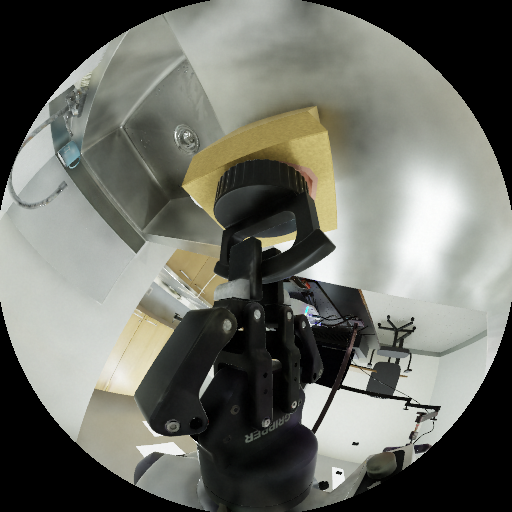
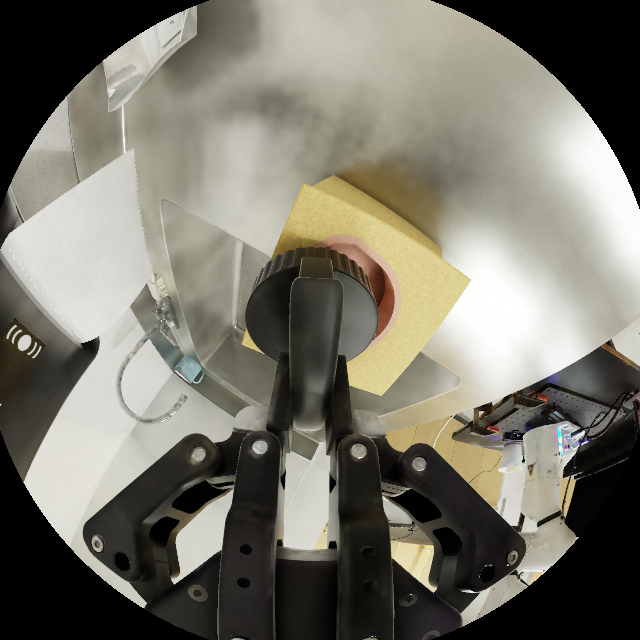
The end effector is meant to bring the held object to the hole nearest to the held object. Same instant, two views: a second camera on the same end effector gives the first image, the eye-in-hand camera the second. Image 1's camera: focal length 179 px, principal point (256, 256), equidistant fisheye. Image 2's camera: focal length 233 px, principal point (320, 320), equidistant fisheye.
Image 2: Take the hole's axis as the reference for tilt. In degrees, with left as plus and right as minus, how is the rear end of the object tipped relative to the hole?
-3°
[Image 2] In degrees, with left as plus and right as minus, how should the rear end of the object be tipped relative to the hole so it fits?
+3°
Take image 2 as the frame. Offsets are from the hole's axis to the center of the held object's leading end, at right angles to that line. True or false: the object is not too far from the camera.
True
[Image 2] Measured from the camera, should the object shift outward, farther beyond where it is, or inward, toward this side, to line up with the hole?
Outward
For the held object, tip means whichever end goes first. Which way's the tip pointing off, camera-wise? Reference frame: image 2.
Toward the camera.
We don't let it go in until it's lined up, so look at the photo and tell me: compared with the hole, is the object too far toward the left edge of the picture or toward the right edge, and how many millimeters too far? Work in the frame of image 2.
Toward the left edge, 15.4 mm
